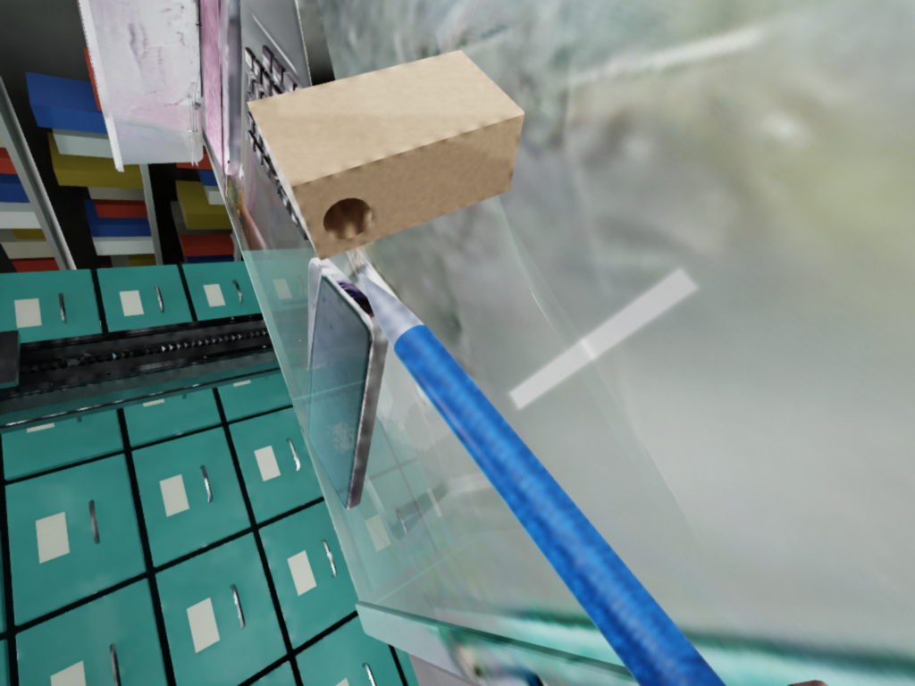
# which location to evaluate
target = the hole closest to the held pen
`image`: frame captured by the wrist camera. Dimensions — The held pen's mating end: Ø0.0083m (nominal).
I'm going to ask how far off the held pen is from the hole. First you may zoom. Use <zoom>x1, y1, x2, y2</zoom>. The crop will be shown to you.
<zoom>200, 130, 460, 390</zoom>
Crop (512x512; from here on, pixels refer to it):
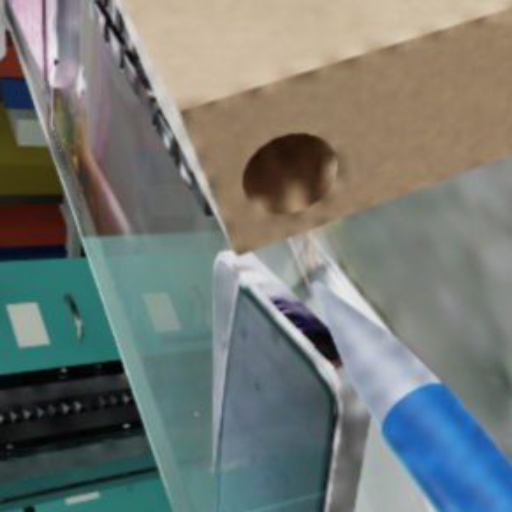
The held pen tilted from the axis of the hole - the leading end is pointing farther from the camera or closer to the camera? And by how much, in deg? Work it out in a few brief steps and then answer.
If it were straight, the held pen would be seen about 51° from end-on
It's seen about 46° from end-on
Its back end leans 51 - 46 = 5° closer to the camera, so its leading end points farther from the camera
Answer: farther, 5°
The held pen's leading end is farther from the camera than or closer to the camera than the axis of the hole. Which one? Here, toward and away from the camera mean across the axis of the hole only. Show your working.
Leading end at [315, 284], hole at [291, 175]
Gap along the axis ≈ 21.5 mm
Pushed straight in, it lands at [247, 162]
Its miss has a component of 31.4 px closer to the camera
Scale that way ≈ 6.23 px/mm
Offset = 31.4 / 6.23 = 5.0 mm
Answer: closer
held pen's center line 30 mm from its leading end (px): [461, 471]
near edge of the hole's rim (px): [271, 139]
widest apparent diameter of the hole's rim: 99 px
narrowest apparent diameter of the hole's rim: 76 px
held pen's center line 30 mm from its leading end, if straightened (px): [436, 501]
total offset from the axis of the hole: 6.4 mm
